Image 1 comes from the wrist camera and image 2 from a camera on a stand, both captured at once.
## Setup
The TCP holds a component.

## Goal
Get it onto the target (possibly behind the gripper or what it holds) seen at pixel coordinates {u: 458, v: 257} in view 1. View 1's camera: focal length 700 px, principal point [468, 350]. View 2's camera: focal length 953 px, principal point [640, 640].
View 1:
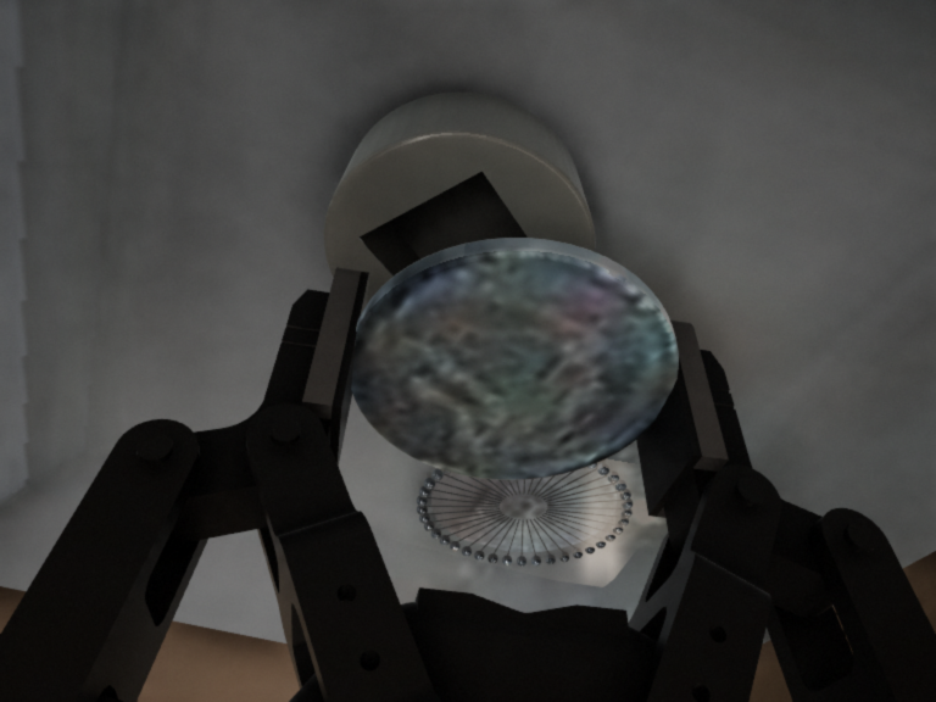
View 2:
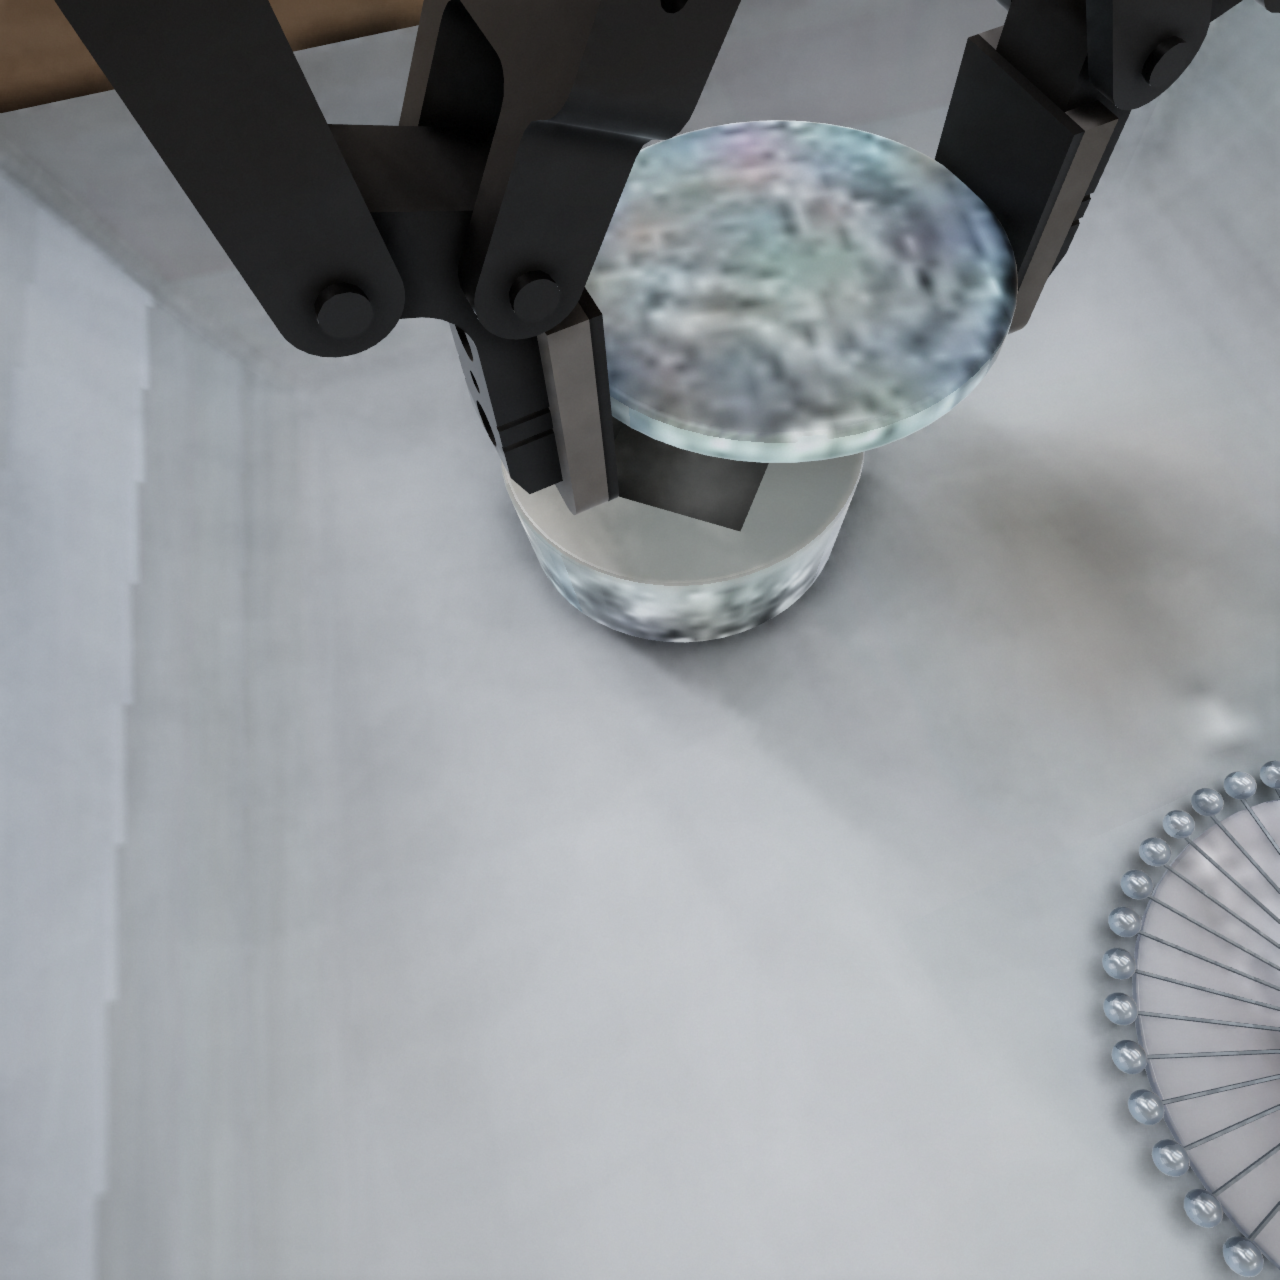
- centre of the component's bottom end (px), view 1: [511, 368]
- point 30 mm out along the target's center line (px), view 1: [451, 353]
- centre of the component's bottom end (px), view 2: [771, 288]
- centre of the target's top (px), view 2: [680, 430]
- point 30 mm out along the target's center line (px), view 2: [676, 284]
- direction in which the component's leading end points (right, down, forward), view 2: [0.06, 0.50, 0.87]
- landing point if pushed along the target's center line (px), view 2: [761, 419]
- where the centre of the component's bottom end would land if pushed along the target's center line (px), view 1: [510, 282]

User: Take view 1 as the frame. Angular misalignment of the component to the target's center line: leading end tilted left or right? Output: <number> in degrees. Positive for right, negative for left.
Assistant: -1

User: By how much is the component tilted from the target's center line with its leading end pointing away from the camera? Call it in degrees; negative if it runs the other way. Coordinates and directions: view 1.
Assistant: +1

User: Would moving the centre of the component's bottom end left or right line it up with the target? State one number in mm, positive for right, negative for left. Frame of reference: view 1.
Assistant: -11.8

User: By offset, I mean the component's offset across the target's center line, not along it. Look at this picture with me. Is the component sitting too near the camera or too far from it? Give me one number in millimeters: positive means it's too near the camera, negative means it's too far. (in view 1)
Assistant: -6.5 mm

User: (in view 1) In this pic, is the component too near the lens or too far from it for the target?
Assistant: Too far

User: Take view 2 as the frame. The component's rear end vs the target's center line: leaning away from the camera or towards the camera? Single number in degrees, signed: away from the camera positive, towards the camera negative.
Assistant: +1
